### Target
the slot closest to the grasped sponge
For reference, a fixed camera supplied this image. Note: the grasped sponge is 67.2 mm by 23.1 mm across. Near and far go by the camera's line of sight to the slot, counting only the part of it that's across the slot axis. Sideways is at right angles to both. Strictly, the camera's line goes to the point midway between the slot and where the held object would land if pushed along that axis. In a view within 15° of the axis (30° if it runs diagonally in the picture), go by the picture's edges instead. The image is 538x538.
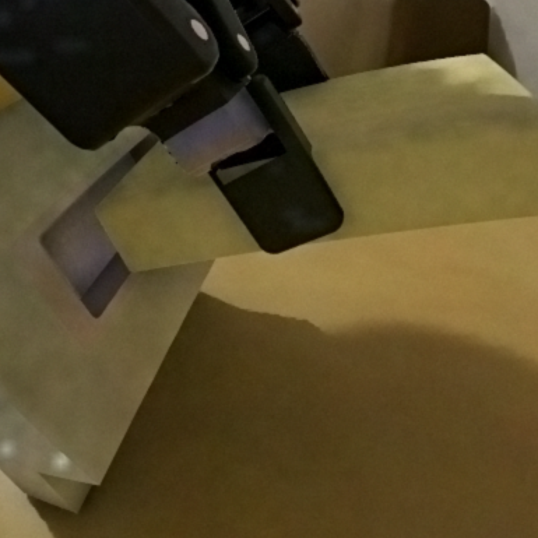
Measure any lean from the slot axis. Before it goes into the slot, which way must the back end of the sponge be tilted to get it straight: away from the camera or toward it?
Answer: The back end must be tilted 3° toward the camera.
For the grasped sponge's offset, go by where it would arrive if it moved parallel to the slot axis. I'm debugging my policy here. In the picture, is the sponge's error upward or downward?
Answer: Upward
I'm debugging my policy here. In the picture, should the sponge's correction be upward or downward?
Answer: Downward
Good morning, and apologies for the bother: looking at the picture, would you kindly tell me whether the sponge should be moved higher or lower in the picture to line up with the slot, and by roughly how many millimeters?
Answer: Lower, by 4.2 mm
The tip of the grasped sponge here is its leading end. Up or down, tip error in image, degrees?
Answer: Up 3°
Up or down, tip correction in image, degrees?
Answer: Down 3°
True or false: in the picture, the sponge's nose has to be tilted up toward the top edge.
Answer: False
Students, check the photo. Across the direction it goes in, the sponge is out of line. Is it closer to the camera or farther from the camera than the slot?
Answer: Farther
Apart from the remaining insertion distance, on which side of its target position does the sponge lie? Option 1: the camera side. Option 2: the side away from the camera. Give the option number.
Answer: 2
